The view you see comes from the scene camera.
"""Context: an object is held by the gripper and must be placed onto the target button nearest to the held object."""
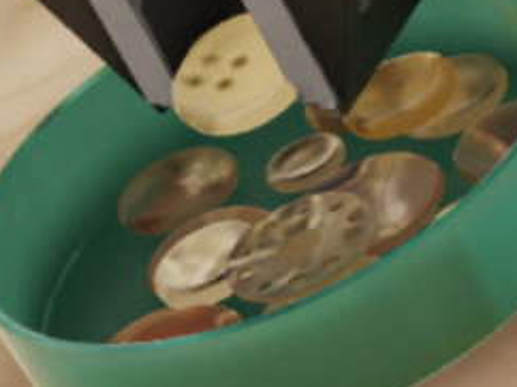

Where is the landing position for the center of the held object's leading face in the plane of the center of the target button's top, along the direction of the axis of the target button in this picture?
(330, 246)
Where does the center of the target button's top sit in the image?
(360, 202)
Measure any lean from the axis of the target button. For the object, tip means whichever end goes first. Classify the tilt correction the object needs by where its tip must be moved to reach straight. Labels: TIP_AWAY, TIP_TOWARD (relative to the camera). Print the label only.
TIP_TOWARD
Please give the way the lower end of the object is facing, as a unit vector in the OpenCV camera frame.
[0.42, 0.64, 0.64]
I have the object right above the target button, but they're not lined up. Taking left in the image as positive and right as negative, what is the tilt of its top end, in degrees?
8°
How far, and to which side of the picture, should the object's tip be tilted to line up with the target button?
8° to the left
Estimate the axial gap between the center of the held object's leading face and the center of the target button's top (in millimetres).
27.0 mm
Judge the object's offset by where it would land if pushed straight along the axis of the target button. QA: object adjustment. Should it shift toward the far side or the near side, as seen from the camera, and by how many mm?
Far side, 6.8 mm
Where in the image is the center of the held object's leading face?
(250, 83)
